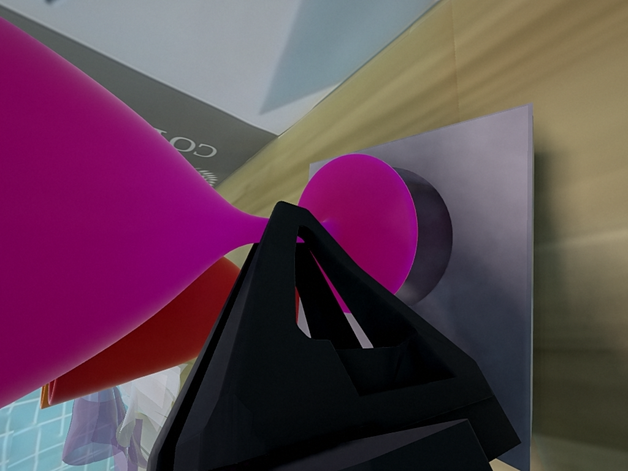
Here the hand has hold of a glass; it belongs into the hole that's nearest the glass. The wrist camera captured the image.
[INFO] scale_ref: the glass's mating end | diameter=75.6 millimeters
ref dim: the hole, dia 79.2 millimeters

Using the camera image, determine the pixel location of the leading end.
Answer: [342, 233]
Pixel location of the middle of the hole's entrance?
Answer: [372, 238]
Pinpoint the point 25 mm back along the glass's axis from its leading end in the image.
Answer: [303, 231]
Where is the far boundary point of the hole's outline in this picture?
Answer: [319, 228]
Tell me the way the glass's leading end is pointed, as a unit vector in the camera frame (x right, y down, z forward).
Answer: [0.75, 0.02, 0.67]
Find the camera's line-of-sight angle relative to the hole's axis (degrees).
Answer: 30
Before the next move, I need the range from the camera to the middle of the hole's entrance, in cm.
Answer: 13.7 cm
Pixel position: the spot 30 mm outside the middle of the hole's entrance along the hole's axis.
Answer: [339, 232]
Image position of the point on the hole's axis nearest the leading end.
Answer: [348, 233]
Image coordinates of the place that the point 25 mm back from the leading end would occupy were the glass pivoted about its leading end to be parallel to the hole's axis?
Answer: [307, 226]
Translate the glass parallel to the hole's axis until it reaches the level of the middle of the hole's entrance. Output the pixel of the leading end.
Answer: [366, 237]
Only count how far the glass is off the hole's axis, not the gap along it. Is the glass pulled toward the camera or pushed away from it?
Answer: pushed
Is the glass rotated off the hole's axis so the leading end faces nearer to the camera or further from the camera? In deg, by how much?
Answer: 5° nearer
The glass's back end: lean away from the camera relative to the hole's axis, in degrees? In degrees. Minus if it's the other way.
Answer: 5
